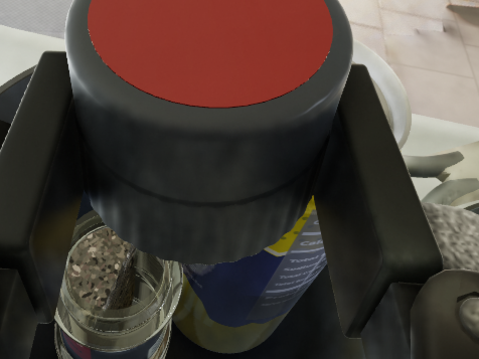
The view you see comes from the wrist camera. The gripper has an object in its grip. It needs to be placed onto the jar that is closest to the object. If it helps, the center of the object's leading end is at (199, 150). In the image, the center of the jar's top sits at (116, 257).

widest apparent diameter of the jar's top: 121 px
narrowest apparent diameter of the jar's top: 113 px
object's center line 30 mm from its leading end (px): (209, 33)
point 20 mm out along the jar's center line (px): (117, 225)
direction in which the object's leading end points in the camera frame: [-0.05, 0.68, 0.73]
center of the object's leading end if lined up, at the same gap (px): (119, 122)
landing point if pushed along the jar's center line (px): (170, 277)
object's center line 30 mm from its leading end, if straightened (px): (225, 35)
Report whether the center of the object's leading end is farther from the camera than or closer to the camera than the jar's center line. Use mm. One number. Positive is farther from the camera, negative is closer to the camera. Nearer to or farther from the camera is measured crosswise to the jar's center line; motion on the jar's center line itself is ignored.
-4
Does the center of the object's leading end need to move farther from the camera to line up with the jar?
yes
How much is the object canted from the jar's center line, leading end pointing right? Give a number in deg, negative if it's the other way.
+4.5
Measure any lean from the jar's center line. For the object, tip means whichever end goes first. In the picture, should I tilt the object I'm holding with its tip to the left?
Yes
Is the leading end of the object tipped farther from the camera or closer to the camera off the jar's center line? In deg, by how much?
closer, 0.2 deg
